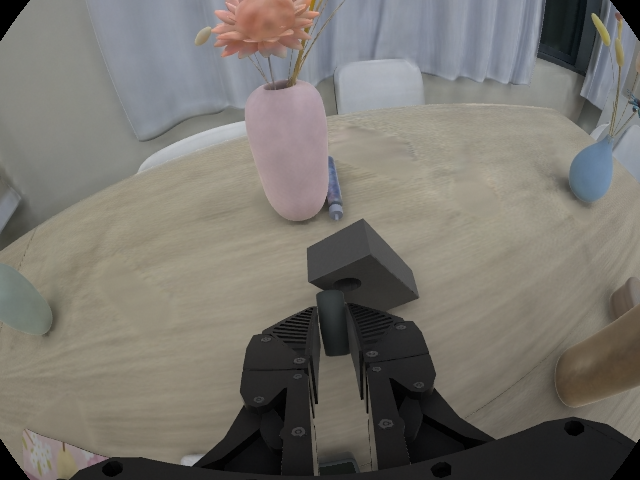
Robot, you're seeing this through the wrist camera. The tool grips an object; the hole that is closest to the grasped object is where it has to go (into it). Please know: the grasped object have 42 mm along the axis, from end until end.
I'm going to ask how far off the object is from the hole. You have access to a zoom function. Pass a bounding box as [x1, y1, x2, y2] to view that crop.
[280, 260, 400, 380]
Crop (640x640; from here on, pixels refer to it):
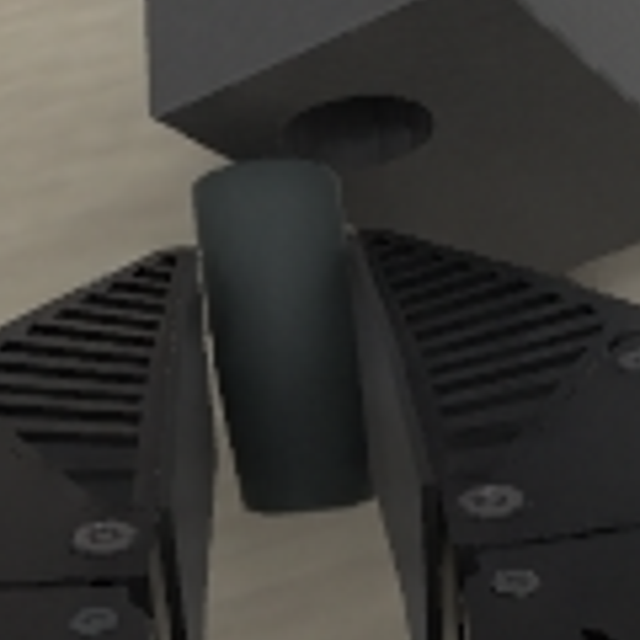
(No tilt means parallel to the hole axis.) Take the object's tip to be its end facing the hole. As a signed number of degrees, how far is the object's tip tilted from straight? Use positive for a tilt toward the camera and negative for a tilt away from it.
+11°
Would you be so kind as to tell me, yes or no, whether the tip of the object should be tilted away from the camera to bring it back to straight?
Yes
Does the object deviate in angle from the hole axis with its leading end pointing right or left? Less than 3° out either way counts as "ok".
ok
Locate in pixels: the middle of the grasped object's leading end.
(263, 176)
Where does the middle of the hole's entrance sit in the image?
(356, 134)
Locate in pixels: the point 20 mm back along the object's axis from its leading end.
(277, 335)
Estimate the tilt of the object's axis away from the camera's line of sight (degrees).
74
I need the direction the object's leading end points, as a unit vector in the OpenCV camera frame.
[-0.07, -0.88, 0.46]
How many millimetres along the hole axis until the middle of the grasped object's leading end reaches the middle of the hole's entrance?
3.2 mm
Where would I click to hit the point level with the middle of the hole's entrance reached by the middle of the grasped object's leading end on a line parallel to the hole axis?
(261, 154)
